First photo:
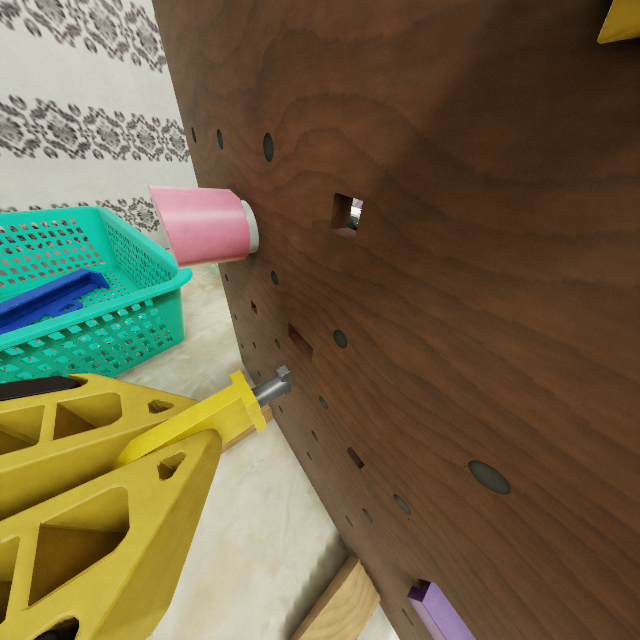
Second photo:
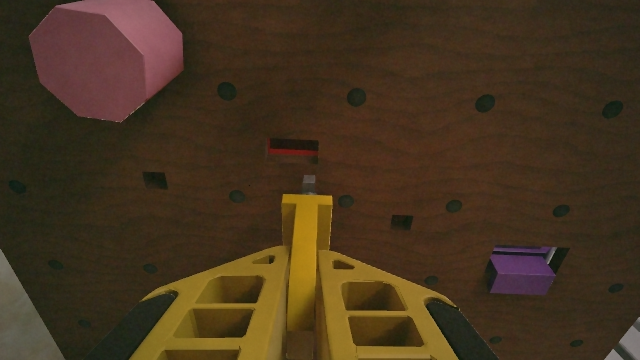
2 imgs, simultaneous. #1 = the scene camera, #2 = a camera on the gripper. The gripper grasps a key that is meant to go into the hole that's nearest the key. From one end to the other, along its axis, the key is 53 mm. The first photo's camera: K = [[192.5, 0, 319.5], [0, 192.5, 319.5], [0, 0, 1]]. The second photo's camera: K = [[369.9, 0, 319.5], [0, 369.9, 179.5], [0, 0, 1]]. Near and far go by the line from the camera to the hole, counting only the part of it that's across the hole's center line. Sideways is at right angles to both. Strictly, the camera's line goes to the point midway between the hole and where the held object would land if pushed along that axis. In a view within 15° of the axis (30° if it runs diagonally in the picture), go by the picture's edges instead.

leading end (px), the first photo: [288, 378]
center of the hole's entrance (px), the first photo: [299, 341]
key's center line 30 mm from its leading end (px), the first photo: [212, 425]
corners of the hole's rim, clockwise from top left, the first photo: [288, 321], [313, 349], [311, 363], [288, 336]
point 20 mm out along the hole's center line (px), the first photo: [254, 363]
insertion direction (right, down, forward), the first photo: [0.78, -0.34, 0.52]
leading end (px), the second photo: [308, 193]
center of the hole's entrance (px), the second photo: [291, 151]
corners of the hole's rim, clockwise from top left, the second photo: [264, 138], [319, 140], [318, 163], [265, 161]
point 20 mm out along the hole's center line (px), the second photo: [286, 184]
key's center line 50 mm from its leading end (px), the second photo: [300, 334]
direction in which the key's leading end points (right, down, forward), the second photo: [0.01, -0.60, 0.80]
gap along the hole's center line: 9.3 mm
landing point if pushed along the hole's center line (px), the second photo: [309, 178]
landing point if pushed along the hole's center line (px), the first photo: [306, 367]

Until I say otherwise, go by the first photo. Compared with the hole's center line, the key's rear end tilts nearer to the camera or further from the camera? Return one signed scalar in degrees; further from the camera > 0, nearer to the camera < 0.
3

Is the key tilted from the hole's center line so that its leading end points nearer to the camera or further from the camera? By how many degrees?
nearer, 3 deg

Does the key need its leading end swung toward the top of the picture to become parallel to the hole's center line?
no

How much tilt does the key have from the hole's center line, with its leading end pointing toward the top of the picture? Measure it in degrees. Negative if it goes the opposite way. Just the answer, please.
2

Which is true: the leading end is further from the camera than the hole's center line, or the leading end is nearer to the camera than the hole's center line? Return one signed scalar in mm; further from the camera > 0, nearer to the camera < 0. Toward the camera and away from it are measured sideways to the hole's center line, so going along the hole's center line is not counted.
5.8
